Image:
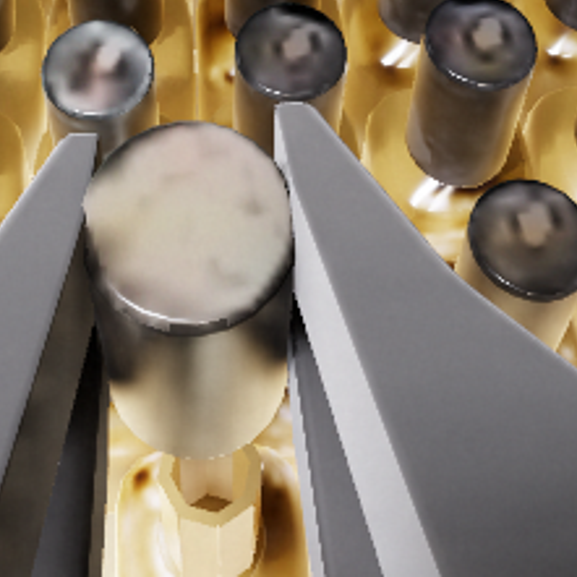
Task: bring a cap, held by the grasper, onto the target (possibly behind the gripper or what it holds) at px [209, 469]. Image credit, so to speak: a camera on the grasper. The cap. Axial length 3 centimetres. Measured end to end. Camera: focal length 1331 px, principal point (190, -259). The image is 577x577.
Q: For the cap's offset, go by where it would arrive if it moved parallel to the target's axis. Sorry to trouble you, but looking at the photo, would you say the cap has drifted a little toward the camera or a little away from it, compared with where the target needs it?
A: toward
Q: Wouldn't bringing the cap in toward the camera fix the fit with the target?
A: No
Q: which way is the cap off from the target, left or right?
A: left
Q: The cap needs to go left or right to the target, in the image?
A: Right
